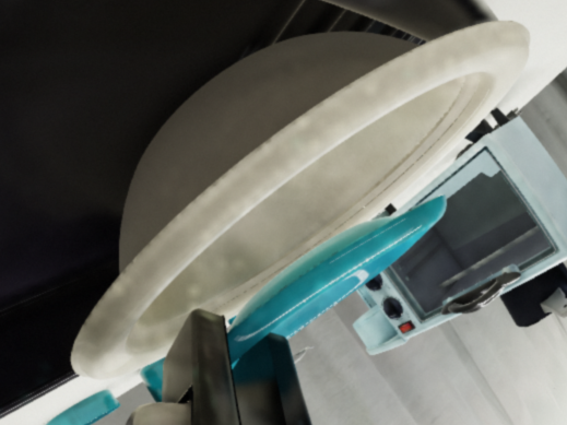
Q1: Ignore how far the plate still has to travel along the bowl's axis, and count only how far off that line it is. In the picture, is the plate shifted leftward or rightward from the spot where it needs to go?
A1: It's shifted leftward.
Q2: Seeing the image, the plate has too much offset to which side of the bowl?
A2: The left
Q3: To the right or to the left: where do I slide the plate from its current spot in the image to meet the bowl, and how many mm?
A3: To the right, 13.4 mm
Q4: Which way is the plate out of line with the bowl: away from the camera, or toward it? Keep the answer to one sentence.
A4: It is out of line away from the camera.
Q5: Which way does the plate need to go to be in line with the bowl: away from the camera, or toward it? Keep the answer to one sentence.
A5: It needs to go toward the camera.
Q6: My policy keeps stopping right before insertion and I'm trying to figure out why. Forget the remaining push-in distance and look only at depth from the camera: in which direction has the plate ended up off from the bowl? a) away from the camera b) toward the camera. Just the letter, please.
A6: a
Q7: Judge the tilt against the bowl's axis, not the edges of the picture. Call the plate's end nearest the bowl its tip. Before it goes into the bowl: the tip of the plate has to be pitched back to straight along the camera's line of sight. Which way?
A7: Toward the lens
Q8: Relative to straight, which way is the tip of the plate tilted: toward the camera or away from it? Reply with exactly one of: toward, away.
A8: away
